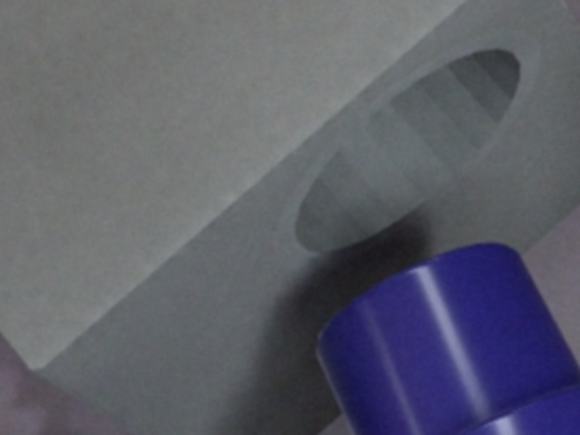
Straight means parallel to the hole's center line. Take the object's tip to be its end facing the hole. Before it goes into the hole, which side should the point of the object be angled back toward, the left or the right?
It should be angled back toward the left.

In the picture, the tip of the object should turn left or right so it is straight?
left

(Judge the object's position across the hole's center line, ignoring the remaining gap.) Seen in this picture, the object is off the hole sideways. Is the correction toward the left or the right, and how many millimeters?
Toward the right, 9.7 mm

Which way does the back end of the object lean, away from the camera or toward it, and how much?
Away from the camera, 3 degrees.

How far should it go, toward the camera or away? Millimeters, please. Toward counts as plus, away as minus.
+5.6 mm
